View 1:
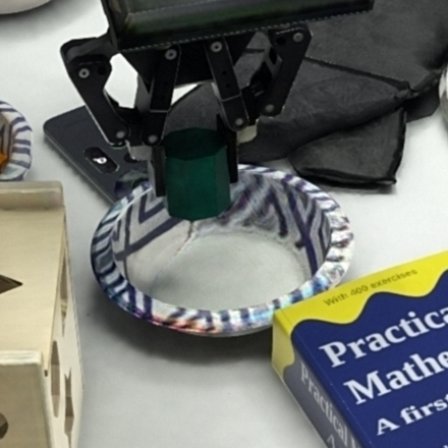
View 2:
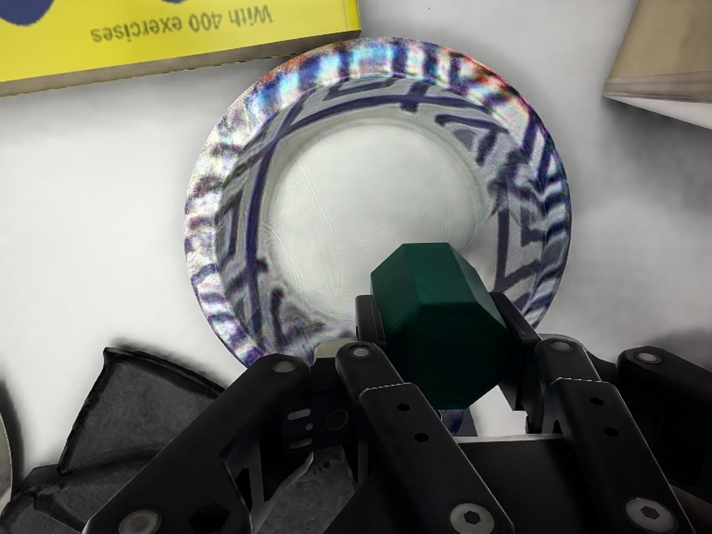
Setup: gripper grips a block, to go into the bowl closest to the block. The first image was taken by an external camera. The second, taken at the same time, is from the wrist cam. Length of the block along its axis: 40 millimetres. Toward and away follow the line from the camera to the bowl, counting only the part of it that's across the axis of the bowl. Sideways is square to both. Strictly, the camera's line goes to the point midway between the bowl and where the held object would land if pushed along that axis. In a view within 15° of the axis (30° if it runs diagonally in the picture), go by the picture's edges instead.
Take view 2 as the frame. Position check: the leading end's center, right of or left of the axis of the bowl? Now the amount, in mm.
7 mm right

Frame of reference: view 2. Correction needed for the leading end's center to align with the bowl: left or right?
Left

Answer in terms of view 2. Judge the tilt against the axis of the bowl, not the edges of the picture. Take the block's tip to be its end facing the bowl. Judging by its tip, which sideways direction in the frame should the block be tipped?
Left

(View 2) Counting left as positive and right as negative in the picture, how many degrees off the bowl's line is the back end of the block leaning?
4°

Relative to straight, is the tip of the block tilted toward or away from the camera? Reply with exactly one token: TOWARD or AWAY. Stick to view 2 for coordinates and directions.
TOWARD

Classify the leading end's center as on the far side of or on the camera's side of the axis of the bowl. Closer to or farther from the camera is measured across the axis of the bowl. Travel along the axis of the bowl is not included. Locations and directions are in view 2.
Far side
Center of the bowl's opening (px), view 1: (221, 238)
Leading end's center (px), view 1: (197, 204)
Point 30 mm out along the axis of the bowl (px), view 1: (219, 197)
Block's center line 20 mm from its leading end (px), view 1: (194, 173)
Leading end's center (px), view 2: (422, 290)
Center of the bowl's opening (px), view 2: (383, 251)
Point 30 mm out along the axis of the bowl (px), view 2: (392, 277)
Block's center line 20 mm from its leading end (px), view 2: (432, 321)
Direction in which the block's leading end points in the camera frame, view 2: [-0.05, -0.45, 0.89]
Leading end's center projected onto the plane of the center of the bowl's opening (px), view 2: (411, 270)
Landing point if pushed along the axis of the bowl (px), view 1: (198, 234)

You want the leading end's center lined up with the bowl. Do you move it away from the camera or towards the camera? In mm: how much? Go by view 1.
5 mm towards
